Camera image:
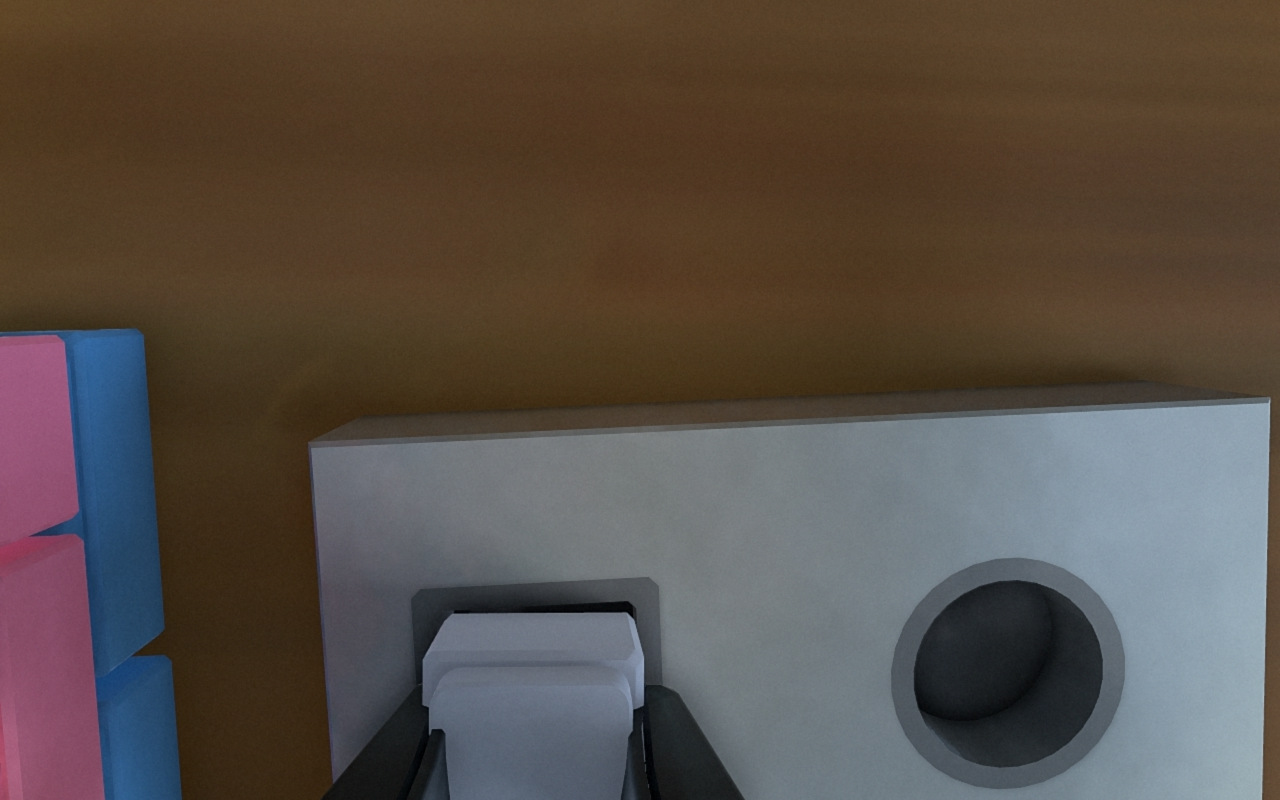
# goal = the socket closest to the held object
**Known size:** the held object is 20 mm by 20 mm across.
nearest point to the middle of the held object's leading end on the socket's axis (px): (540, 709)
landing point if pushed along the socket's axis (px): (540, 699)

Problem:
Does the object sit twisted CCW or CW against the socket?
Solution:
It sits twisted 3° CW.

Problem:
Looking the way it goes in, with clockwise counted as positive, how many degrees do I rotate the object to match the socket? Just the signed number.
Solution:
-3

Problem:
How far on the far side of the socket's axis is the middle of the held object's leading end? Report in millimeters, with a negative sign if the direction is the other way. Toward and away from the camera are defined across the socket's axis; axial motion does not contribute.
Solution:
0

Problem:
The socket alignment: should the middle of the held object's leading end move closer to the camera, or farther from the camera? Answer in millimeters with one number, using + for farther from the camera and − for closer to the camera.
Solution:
0

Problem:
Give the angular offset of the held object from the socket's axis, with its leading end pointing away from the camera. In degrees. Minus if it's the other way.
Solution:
5
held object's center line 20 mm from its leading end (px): (531, 780)
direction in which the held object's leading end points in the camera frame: [-0.07, -0.01, 1.00]
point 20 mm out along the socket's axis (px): (530, 792)
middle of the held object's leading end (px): (539, 706)
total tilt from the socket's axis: 5°
